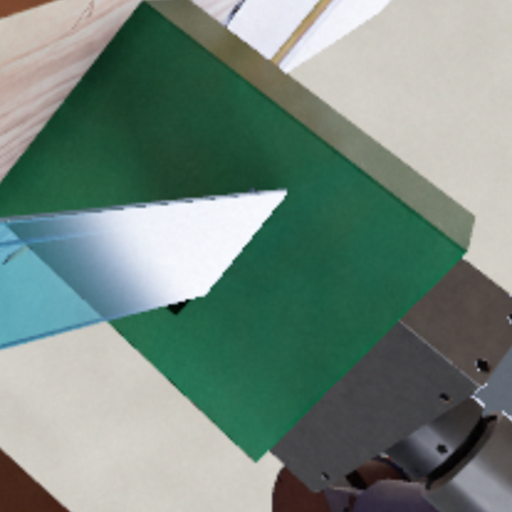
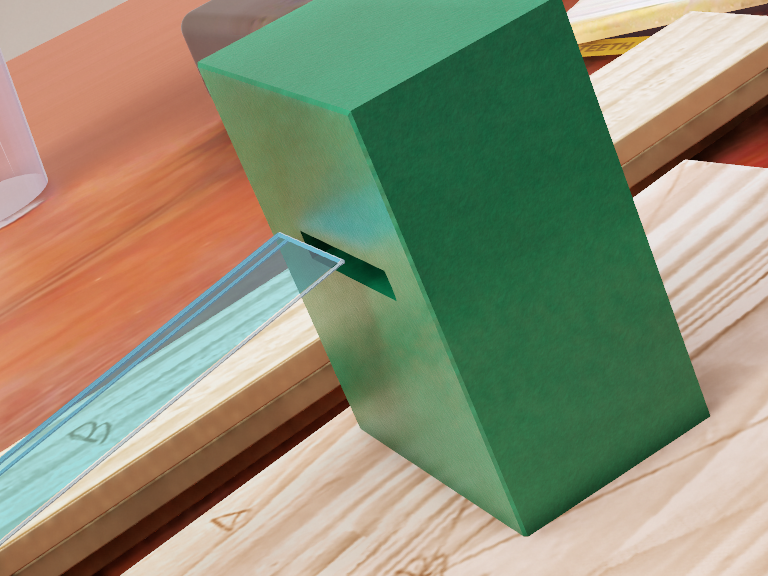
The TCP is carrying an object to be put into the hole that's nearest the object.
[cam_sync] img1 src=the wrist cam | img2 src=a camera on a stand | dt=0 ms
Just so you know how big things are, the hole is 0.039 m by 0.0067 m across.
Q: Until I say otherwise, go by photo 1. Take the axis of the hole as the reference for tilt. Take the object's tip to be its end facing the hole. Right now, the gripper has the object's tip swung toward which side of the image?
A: Right

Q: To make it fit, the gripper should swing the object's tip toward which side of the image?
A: Left

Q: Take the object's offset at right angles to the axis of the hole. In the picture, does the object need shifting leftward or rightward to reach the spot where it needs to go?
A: It needs shifting leftward.

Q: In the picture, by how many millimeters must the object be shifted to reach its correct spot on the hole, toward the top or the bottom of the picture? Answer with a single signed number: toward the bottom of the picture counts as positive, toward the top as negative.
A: +4.0 mm

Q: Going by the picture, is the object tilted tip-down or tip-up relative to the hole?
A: tip-down

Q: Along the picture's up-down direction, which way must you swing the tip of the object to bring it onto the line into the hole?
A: Upward

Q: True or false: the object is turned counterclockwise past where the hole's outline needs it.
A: True

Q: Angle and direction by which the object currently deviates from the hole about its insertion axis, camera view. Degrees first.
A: 3° counterclockwise

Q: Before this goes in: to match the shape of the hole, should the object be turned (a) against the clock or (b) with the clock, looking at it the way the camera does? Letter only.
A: b
